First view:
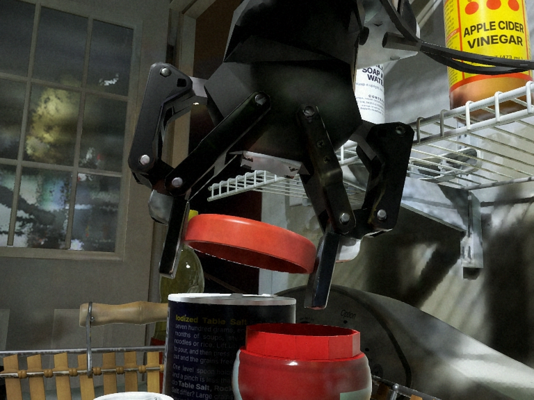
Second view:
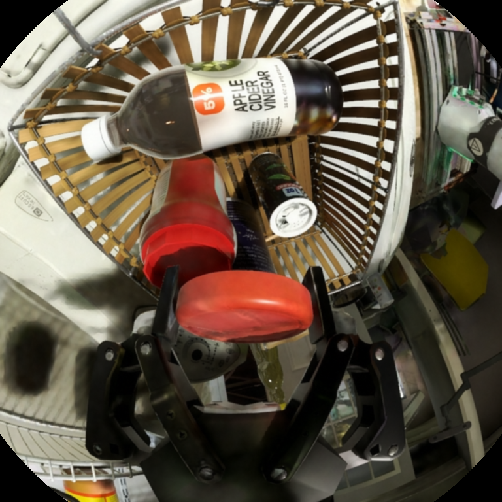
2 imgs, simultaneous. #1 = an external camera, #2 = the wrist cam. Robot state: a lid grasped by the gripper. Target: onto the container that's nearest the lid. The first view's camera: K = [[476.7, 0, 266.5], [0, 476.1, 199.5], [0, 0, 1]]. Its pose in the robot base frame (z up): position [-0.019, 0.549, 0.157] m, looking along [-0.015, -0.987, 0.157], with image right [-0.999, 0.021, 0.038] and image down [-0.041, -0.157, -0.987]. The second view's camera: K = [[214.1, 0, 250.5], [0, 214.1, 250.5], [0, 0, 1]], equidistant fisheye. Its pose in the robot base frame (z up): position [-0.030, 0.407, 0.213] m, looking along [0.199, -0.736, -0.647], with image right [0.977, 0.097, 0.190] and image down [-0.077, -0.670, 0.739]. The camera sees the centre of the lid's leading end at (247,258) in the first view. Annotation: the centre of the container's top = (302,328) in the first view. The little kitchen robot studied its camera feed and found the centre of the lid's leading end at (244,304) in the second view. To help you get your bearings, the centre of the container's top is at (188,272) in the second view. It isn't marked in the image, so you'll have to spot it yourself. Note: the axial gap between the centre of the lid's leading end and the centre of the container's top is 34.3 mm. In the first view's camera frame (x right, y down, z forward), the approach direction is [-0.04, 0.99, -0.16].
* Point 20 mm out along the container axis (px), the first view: (303,289)
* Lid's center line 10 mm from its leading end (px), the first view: (252,239)
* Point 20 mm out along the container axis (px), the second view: (189,300)
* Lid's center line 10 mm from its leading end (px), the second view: (244,323)
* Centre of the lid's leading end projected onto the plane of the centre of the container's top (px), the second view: (234,252)
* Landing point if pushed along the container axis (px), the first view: (244,330)
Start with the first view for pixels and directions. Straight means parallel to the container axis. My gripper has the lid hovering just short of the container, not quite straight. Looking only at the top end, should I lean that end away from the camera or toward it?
Toward the camera.
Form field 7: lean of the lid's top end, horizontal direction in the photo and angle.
Right, 11°
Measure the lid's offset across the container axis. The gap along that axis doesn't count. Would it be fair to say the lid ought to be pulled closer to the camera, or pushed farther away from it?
pushed
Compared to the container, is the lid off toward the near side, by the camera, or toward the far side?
Toward the near side, 17.3 mm.
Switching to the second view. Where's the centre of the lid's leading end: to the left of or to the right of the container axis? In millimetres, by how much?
29.5 mm right
